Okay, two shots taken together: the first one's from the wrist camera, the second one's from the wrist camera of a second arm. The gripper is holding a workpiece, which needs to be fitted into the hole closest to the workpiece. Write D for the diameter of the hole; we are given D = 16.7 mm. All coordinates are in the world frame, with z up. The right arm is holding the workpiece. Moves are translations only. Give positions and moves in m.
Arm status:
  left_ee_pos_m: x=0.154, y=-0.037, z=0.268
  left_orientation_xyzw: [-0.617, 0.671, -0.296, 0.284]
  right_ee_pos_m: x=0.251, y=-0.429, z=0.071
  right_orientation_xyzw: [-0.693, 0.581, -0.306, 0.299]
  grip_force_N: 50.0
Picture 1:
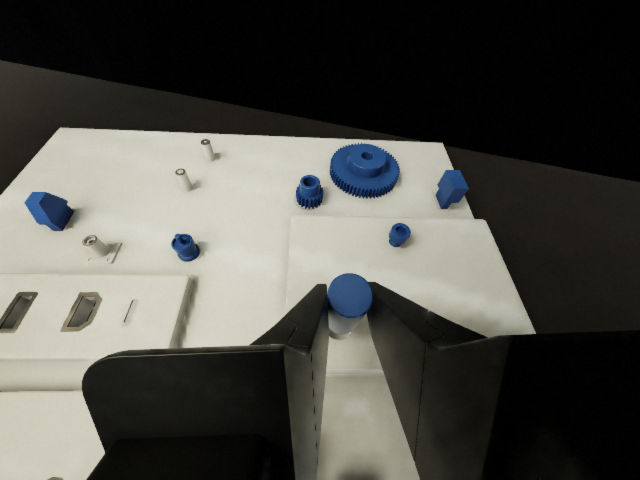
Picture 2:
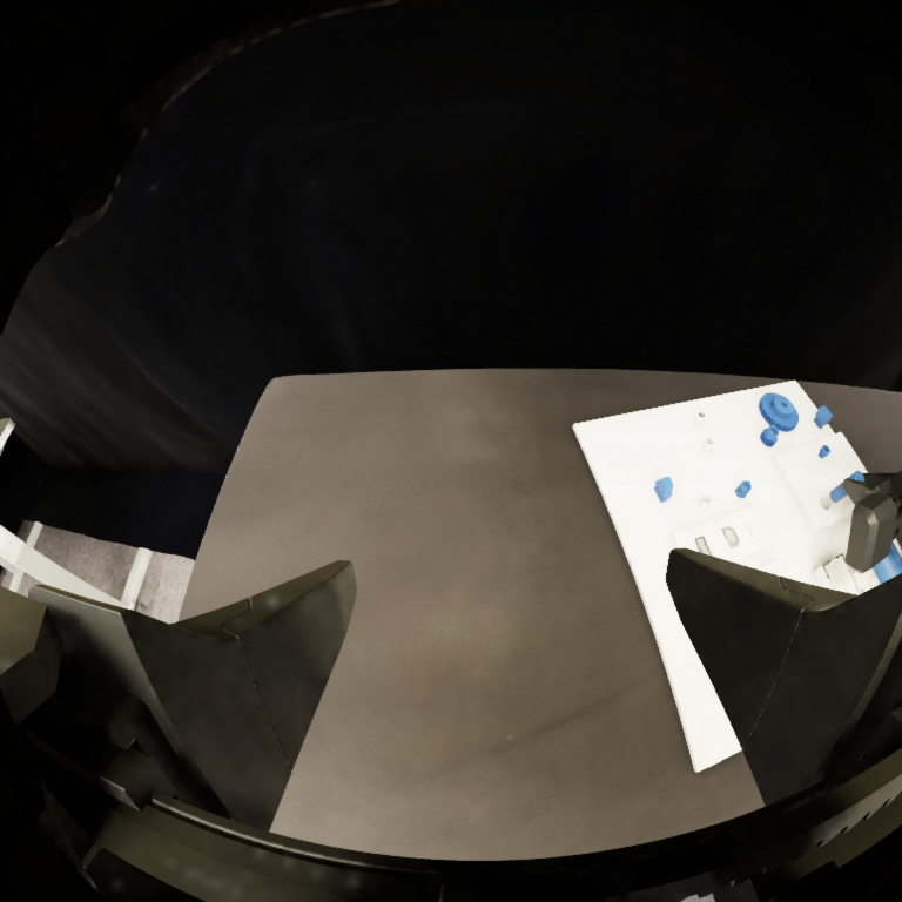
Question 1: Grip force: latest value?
50.0 N

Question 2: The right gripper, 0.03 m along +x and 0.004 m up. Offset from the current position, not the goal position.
x=0.030, y=0.000, z=0.004
